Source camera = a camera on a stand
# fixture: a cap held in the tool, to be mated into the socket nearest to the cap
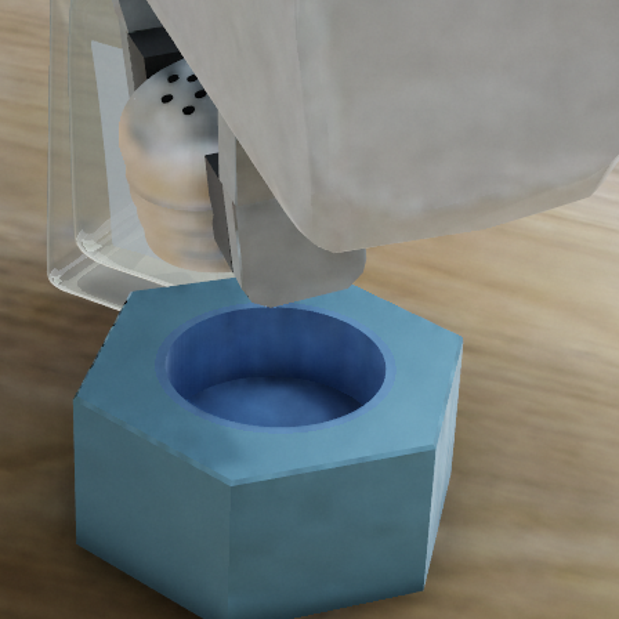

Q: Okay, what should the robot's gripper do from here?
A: Tilt the cap's tail end 15° to the right and 5° away from the viewer, pivoting on its lower end. Shift the cap 5 mm to the right and 6 mm toward the viewer. Then push it straight in.
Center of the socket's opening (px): (276, 364)
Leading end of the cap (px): (251, 206)
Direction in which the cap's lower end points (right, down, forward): [0.13, 0.77, 0.62]

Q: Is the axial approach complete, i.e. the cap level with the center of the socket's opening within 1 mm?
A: No
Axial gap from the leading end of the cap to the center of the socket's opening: 25 mm
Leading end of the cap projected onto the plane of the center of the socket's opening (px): (247, 343)
